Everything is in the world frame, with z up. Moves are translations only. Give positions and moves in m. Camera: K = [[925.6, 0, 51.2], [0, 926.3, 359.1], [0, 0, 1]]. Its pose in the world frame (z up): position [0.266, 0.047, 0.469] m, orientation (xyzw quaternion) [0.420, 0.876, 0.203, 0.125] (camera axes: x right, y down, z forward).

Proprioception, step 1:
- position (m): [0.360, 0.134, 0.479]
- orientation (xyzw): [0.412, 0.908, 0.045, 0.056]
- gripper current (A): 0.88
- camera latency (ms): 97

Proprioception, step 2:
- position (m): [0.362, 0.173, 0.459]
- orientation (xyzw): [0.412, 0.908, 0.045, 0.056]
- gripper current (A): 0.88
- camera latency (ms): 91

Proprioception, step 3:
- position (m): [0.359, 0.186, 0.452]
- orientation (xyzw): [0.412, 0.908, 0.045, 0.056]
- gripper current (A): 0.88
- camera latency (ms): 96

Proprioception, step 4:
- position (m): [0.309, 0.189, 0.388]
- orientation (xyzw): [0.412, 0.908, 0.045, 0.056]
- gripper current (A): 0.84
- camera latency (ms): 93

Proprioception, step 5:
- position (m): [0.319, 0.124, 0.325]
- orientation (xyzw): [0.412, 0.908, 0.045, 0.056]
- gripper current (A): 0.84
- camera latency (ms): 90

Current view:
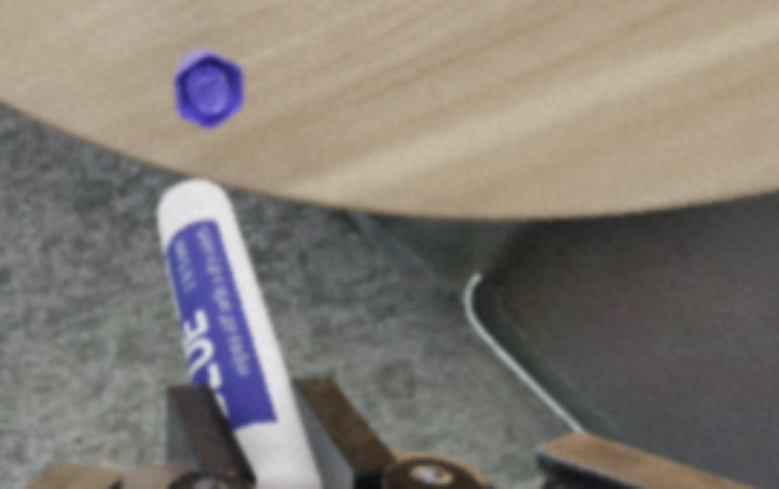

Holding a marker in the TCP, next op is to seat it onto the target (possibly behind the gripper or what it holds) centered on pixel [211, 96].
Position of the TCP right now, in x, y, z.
[0.319, 0.124, 0.325]

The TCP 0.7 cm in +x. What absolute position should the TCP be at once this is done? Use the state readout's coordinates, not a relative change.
[0.326, 0.124, 0.325]

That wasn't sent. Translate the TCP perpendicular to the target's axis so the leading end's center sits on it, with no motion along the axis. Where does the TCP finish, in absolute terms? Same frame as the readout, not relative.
[0.300, 0.118, 0.325]

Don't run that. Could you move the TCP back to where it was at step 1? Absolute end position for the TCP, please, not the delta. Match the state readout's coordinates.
[0.360, 0.134, 0.479]
